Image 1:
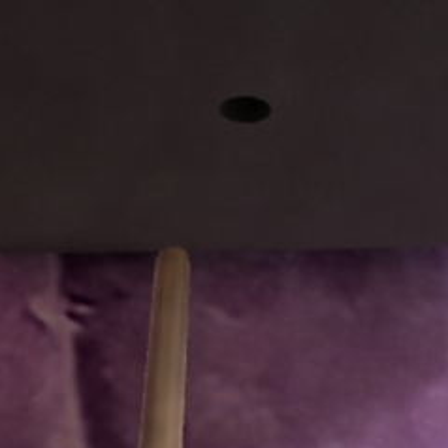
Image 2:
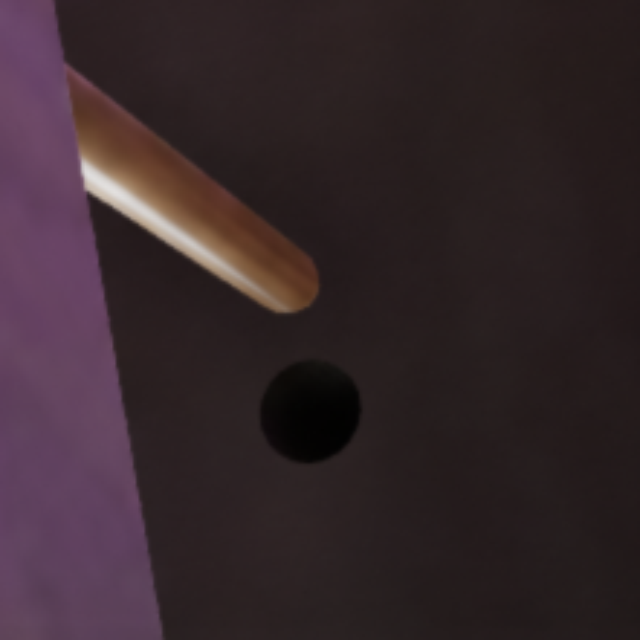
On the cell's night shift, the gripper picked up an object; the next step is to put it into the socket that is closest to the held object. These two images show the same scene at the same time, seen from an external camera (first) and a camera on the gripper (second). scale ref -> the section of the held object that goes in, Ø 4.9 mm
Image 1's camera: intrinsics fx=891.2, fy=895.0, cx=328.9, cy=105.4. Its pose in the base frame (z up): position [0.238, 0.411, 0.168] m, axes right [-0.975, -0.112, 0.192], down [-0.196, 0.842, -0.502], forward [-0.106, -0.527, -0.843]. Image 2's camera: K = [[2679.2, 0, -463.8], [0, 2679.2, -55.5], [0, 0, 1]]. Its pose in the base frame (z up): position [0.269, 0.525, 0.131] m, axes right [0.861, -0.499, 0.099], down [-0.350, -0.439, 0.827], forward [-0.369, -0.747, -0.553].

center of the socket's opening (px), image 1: (245, 109)
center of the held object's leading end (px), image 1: (174, 249)
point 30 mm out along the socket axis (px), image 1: (239, 324)
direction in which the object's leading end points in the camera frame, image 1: [-0.02, -0.86, 0.50]
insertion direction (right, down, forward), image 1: [-0.02, -0.86, 0.51]
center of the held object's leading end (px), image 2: (297, 288)
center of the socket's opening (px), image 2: (309, 411)
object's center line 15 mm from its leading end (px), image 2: (188, 209)
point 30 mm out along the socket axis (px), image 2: (105, 279)
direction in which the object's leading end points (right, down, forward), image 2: [0.61, 0.39, 0.69]
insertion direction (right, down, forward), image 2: [0.61, 0.39, 0.69]
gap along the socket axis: 21.2 mm
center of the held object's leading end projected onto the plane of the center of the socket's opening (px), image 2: (429, 383)
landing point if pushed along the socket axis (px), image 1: (184, 101)

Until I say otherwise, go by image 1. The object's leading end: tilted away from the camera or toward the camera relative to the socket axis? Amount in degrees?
0 deg

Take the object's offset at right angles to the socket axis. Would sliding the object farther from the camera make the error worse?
No

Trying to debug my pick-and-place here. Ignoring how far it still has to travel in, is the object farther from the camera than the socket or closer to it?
Closer

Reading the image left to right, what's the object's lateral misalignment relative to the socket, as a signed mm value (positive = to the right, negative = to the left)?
-8.4 mm

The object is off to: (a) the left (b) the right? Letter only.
a
